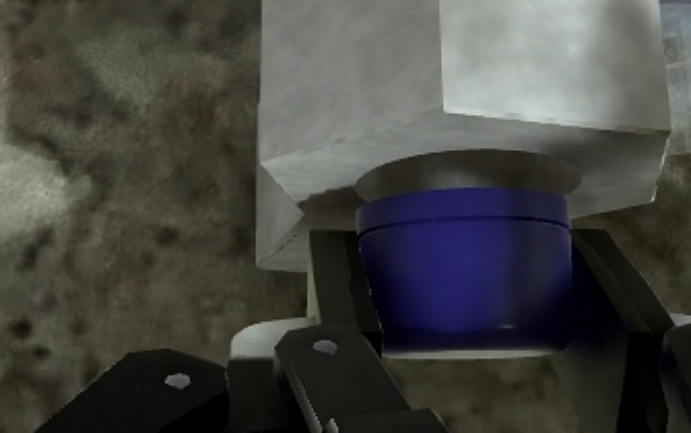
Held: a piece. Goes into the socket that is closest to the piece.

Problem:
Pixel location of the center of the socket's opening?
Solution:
(466, 185)
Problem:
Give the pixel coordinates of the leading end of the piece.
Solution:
(460, 209)
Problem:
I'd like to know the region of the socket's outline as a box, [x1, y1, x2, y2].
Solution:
[355, 149, 581, 215]
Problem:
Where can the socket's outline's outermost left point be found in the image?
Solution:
(355, 190)
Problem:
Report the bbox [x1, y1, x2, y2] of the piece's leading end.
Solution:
[356, 187, 568, 227]
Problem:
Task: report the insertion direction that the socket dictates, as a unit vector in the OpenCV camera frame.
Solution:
[0.01, -0.96, 0.28]
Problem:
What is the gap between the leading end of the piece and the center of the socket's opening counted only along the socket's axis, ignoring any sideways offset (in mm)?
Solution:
3
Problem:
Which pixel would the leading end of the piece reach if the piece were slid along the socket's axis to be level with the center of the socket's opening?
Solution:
(459, 189)
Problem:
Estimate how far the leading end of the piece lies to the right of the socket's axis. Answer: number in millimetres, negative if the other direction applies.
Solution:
-1
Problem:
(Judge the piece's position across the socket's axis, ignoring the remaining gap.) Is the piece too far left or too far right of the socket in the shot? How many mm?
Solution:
Left, 1 mm
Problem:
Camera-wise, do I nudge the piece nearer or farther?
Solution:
nearer
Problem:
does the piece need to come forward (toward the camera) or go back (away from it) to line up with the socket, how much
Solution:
forward, 2 mm
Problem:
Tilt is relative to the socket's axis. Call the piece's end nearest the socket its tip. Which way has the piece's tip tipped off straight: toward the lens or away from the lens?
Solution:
Toward the lens, by 5.3°.
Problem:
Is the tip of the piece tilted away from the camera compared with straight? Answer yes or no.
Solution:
no
